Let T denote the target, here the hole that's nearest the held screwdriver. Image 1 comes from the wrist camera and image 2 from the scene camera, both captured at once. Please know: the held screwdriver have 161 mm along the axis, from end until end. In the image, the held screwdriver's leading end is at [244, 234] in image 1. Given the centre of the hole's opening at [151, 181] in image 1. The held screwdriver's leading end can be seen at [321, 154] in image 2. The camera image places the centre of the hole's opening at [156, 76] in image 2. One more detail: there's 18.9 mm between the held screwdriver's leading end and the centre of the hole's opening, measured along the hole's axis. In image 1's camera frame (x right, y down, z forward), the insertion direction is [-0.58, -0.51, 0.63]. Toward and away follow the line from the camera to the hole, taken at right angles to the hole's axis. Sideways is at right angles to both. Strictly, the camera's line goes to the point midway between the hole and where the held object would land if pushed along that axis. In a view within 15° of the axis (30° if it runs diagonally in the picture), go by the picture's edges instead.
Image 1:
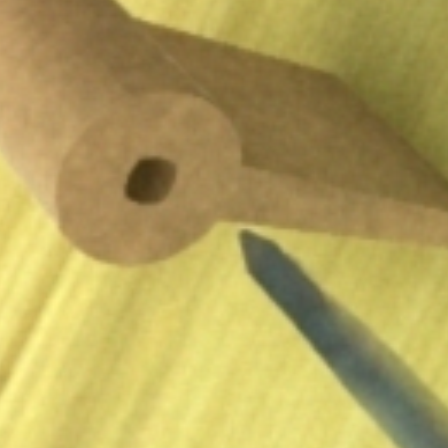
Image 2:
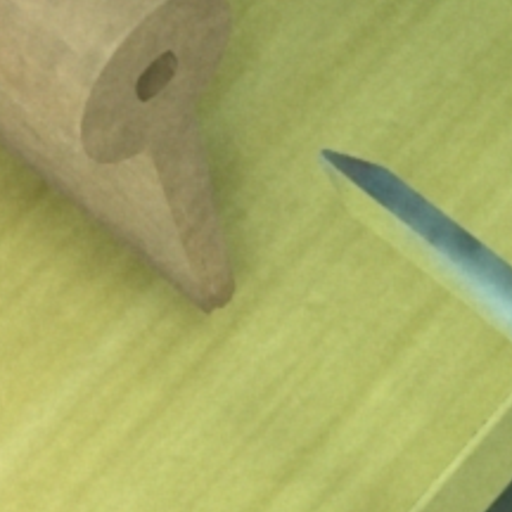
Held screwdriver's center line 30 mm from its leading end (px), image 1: [395, 398]
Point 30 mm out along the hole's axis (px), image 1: [279, 329]
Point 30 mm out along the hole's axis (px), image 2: [372, 248]
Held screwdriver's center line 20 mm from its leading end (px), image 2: [469, 270]
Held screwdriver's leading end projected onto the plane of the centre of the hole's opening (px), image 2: [186, 47]
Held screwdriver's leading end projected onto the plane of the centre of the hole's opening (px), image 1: [165, 145]
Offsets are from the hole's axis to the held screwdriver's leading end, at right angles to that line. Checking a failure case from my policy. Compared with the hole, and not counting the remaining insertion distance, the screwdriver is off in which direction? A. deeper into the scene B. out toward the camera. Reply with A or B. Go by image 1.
B
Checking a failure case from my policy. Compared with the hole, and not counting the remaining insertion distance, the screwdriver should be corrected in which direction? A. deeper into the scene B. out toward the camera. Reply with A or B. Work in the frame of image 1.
A
